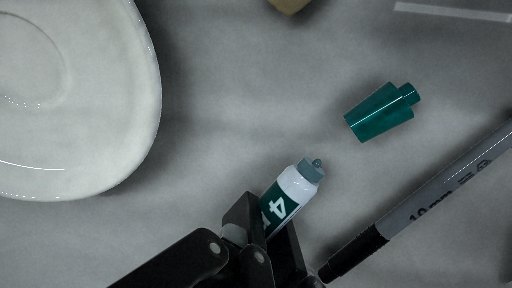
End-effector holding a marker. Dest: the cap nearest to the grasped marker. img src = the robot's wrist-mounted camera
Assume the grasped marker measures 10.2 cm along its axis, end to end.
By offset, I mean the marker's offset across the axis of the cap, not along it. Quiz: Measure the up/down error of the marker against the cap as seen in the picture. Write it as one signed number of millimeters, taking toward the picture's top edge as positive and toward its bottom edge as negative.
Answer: -3.9 mm
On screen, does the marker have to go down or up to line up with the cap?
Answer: Up
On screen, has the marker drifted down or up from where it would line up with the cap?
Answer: Down
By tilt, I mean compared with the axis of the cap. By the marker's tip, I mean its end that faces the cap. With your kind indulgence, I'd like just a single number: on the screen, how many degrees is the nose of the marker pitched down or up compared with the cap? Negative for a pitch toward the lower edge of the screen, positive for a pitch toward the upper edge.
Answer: +15.0°
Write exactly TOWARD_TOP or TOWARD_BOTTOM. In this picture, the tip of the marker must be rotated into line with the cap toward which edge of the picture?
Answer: TOWARD_BOTTOM
